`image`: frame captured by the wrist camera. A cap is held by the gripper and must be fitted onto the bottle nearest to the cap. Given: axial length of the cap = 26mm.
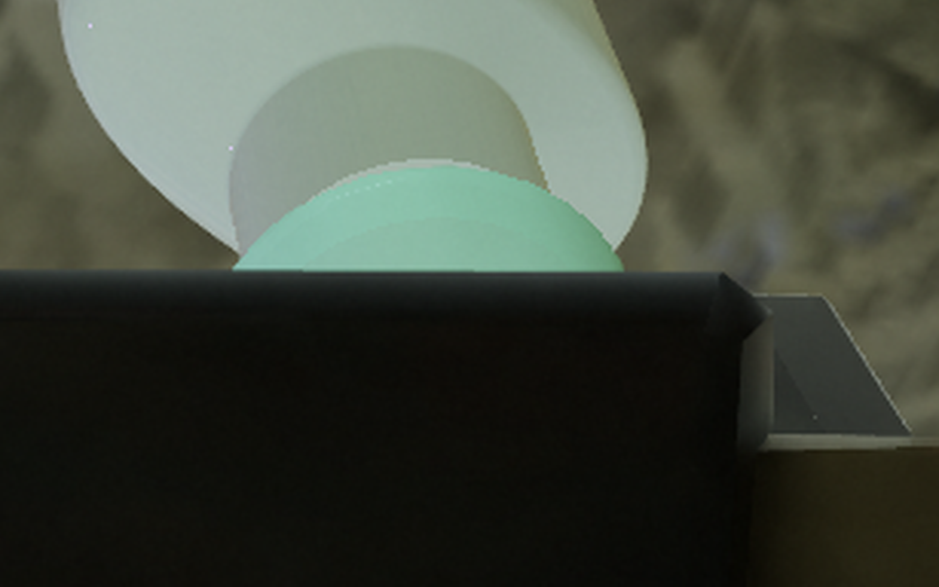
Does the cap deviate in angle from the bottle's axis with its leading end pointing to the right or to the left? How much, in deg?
0°
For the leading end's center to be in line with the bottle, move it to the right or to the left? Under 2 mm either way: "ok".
ok
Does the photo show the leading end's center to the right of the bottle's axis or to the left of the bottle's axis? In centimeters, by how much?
Left, 0.05 cm
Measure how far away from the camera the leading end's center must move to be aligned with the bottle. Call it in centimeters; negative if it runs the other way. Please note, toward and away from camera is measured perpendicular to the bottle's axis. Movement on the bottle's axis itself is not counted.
0.29
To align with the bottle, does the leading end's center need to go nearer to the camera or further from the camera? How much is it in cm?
Further, 0.29 cm
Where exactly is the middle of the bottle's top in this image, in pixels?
(412, 298)
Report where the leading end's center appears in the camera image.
(416, 348)
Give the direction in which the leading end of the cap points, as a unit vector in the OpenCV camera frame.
[0.01, -0.57, 0.82]
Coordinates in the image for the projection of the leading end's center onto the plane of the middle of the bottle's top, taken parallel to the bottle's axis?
(391, 258)
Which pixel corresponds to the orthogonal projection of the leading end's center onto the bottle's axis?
(438, 390)
